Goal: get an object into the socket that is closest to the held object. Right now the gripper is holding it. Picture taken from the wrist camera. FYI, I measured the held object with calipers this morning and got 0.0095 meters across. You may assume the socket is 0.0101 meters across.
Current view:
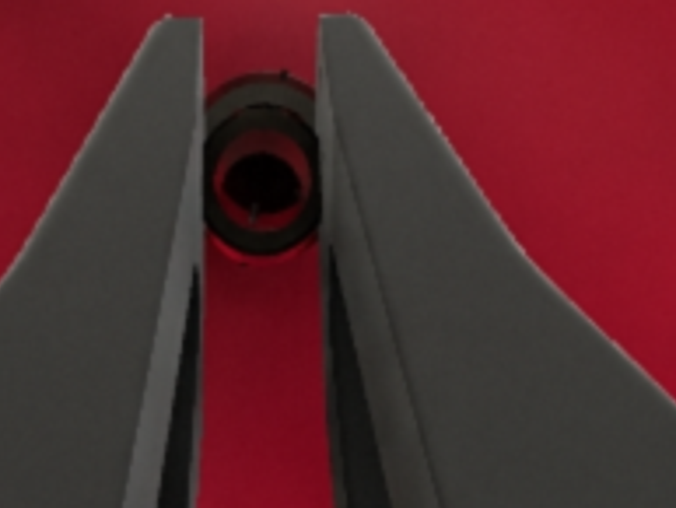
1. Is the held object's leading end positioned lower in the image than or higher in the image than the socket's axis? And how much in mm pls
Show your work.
Leading end at (261, 197), socket at (264, 166)
Gap along the axis ≈ 13.5 mm
Pushed straight in, it lands at (263, 187)
Its miss has a component of 21.4 px toward the bottom of the picture
Scale that way ≈ 12.53 px/mm
Offset = 21.4 / 12.53 = 1.7 mm
So: Lower, 1.7 mm
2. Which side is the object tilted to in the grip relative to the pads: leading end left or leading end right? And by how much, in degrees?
0°
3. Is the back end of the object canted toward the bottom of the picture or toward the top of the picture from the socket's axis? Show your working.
Leading end at (261, 197)
10 mm back along its center line: (262, 186)
If it were straight, that would be at (259, 206)
The difference has a component of 20.4 px toward the top of the picture
At about 15.2 px/mm, that's 20.4 / 15.2 = 1.3 mm
Its back end leans asin(1.3 / 10) = 7° that way, so its leading end points toward the bottom of the picture
So: Up
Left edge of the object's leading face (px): (199, 197)
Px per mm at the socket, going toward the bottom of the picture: 12.5
